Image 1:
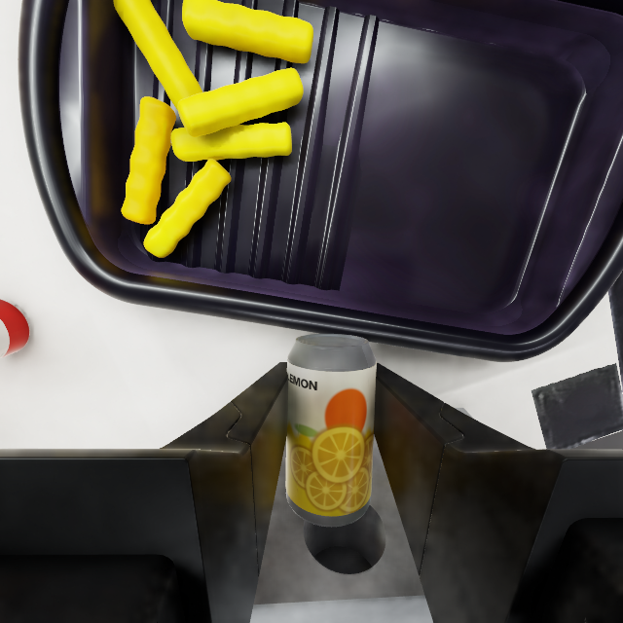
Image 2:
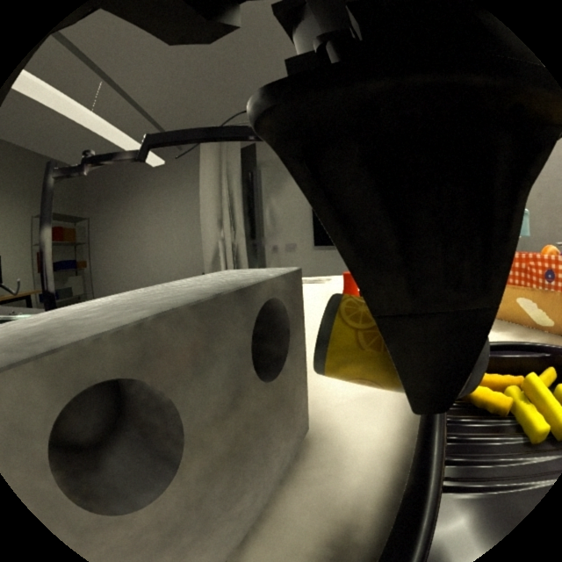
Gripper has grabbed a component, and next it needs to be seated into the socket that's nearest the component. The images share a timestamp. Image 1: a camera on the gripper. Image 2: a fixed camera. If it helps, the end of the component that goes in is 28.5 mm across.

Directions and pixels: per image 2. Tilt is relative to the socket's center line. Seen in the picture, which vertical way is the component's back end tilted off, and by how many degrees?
Down, 10°
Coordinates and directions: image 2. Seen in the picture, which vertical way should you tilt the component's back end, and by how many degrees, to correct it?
Up, 10°
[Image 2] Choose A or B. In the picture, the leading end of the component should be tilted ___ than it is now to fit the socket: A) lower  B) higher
A
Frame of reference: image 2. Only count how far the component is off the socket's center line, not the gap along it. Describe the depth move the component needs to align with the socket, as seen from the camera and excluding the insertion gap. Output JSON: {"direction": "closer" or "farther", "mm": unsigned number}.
{"direction": "closer", "mm": 5.1}
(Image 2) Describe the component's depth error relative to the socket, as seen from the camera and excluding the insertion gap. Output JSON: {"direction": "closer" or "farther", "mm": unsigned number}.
{"direction": "farther", "mm": 5.1}
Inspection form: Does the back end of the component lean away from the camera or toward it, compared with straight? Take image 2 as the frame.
The back end leans 3° away from the camera.
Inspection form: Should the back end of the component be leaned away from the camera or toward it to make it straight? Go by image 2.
The back end should be leaned 3° toward the camera.
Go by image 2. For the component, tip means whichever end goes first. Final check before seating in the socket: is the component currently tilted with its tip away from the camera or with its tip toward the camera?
It is tilted with its tip 3° toward the camera.
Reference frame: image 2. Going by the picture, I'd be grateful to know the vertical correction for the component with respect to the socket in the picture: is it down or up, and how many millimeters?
Down, 3.9 mm
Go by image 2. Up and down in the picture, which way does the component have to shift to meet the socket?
Down
